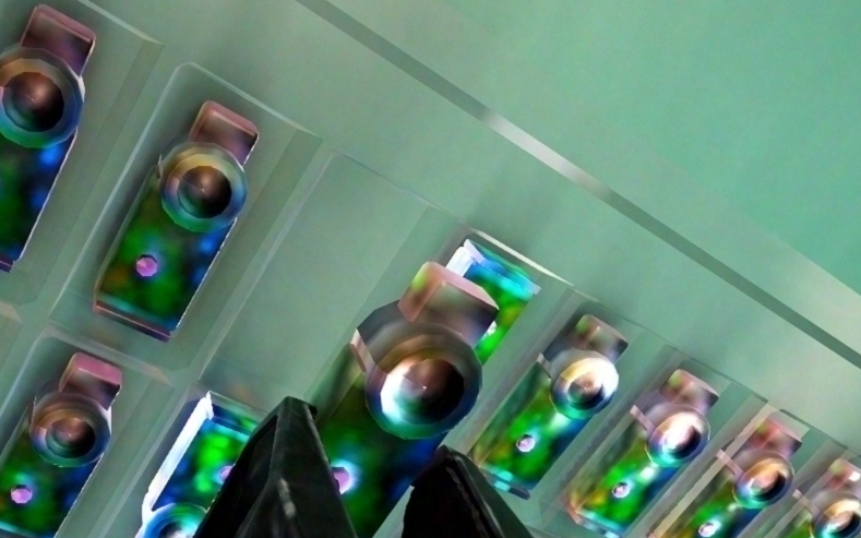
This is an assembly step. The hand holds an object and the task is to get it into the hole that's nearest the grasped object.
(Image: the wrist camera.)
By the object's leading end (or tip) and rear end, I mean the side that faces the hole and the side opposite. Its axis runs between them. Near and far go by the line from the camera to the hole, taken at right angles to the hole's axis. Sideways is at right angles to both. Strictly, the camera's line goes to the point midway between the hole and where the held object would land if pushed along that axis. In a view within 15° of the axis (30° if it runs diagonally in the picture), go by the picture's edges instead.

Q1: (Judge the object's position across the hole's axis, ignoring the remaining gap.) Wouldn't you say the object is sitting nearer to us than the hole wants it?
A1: Yes
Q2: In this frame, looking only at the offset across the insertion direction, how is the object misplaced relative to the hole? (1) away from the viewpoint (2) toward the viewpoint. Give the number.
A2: 2
